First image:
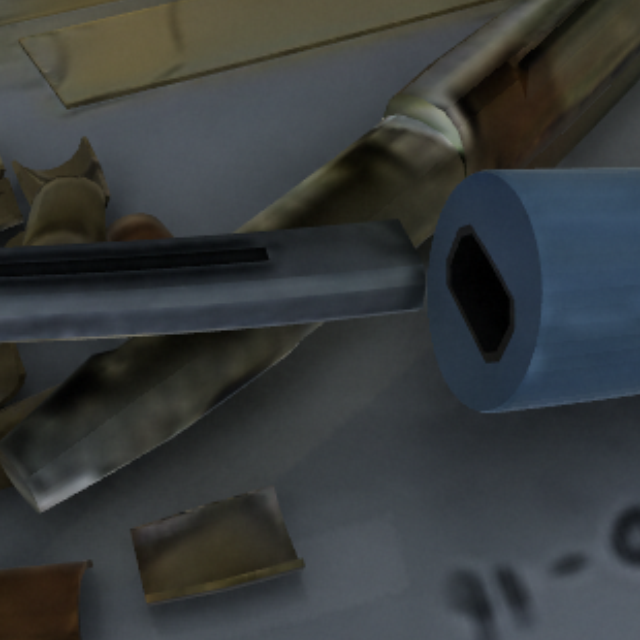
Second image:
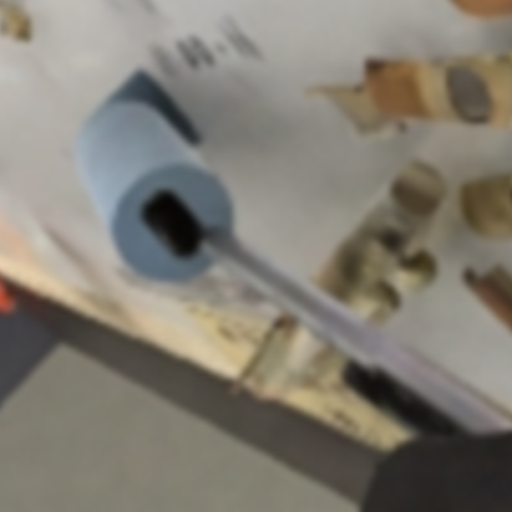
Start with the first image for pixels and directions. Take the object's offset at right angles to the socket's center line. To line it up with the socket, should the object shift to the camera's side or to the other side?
the camera's side

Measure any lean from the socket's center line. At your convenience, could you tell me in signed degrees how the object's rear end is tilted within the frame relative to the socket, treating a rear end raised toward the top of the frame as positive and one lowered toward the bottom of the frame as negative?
-4°

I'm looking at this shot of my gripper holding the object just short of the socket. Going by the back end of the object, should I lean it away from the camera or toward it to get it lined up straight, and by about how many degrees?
Toward the camera, 8°

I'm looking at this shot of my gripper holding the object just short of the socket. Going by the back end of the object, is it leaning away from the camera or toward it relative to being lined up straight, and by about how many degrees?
Away from the camera, 8°

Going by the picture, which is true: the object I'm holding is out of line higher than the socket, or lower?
higher

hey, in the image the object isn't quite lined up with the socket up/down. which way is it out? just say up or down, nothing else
up

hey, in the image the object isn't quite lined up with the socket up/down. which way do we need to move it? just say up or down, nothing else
down
